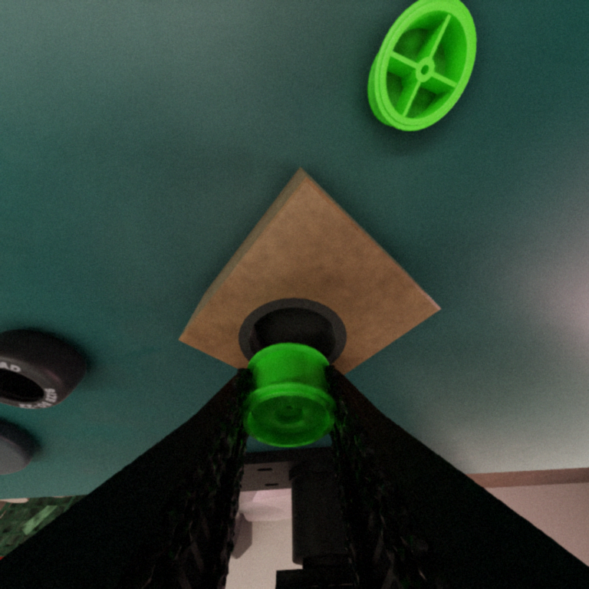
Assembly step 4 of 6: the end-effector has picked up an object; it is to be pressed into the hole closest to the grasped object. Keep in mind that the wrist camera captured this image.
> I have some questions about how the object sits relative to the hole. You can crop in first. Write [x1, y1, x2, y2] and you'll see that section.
[210, 250, 420, 460]
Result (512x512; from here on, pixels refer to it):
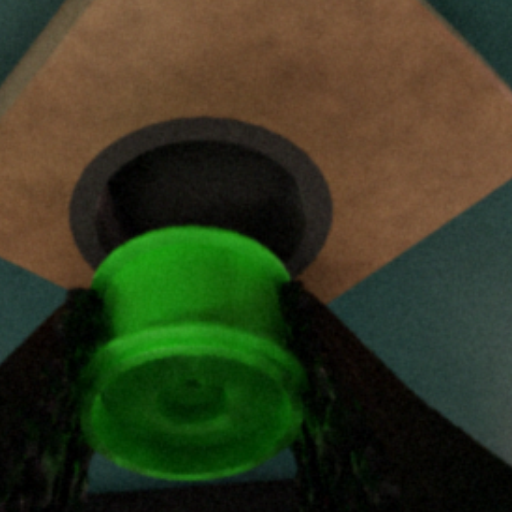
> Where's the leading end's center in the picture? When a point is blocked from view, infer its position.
(191, 295)
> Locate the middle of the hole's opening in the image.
(201, 225)
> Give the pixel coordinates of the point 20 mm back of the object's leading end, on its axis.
(191, 407)
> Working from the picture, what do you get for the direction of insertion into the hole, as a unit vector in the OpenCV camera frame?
[-0.02, -0.55, 0.84]
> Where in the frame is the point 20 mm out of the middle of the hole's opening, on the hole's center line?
(204, 328)
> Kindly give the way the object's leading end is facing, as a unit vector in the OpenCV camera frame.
[-0.03, -0.49, 0.87]
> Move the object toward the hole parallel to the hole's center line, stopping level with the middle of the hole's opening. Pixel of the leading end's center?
(191, 267)
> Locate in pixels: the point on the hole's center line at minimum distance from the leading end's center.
(202, 252)
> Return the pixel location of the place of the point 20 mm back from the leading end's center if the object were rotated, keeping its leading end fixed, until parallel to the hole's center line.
(191, 413)
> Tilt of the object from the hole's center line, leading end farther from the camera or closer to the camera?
farther
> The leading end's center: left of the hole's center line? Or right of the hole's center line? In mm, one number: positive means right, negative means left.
-2
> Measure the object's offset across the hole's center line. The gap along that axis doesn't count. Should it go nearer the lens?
Yes
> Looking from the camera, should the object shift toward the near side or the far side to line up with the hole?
Near side
